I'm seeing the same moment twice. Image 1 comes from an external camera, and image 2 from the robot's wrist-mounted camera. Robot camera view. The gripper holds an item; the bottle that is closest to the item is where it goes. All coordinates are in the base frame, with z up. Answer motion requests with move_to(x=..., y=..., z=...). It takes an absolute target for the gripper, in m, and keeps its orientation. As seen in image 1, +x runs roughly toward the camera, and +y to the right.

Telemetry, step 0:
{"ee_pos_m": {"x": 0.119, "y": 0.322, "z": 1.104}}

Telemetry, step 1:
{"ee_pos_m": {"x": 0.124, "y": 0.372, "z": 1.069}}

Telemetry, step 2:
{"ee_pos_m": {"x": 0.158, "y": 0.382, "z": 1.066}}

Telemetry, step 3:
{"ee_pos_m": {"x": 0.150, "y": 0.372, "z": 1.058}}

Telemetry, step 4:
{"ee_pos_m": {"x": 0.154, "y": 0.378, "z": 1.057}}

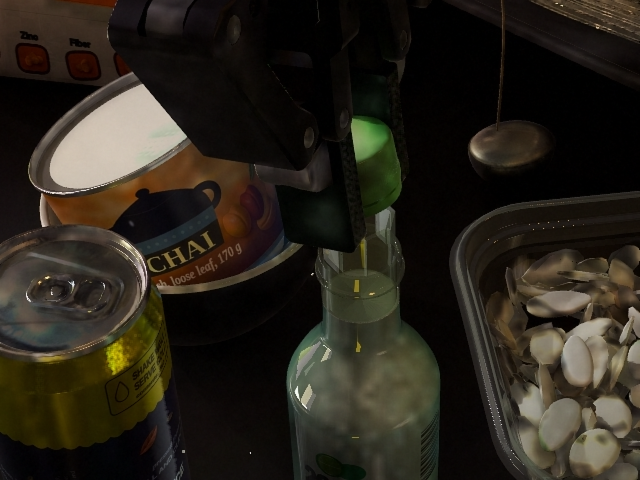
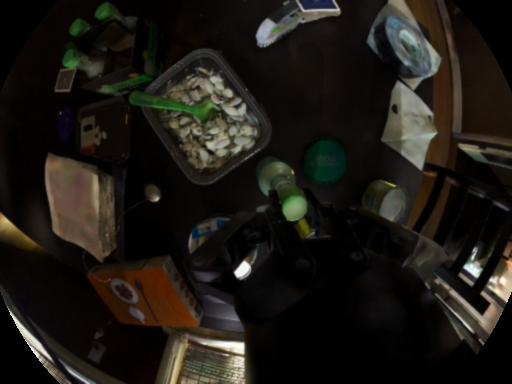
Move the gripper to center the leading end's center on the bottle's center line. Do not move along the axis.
move_to(x=0.155, y=0.378, z=1.057)
